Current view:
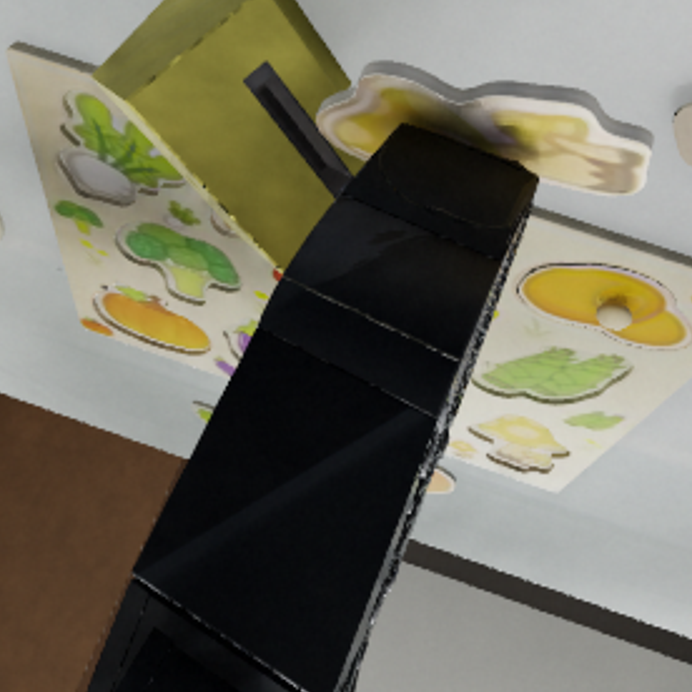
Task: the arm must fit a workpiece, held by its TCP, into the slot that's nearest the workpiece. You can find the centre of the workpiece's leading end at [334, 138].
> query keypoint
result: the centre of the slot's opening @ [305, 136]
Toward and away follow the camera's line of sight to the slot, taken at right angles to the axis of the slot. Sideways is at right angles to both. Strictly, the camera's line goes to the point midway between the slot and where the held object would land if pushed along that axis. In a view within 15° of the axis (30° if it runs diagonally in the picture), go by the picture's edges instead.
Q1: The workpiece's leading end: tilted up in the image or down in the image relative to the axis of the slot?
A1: Down
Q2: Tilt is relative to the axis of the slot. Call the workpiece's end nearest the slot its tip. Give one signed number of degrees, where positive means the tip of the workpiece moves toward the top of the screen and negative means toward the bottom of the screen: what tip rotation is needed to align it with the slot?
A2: 16.3
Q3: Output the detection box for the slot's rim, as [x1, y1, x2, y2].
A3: [253, 73, 352, 194]
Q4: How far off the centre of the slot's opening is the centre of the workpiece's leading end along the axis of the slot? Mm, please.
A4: 13.5 mm
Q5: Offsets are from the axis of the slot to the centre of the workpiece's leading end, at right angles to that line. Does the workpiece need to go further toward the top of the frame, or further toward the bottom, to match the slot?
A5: Further toward the bottom
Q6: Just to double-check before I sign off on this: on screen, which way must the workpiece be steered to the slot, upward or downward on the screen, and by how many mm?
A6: Downward, 2.2 mm
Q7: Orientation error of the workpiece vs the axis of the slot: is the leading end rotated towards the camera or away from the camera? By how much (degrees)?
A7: Towards, 9.9°
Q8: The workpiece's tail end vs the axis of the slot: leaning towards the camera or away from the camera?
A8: Away
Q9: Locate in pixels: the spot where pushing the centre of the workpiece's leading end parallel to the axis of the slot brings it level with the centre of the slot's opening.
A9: [306, 126]
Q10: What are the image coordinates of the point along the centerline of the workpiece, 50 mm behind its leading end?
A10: [544, 138]
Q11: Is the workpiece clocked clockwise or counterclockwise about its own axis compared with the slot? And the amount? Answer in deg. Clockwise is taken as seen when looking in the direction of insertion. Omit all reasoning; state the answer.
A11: Counterclockwise, 17.2°
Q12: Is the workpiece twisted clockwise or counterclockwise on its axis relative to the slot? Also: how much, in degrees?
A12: Counterclockwise, 17.2°
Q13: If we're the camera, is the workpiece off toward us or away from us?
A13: toward us
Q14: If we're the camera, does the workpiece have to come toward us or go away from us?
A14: away from us
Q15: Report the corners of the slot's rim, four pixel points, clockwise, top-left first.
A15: [253, 90], [274, 73], [352, 177], [335, 194]
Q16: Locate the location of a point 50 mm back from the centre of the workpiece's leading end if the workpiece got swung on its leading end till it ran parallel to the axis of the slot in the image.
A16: [492, 206]
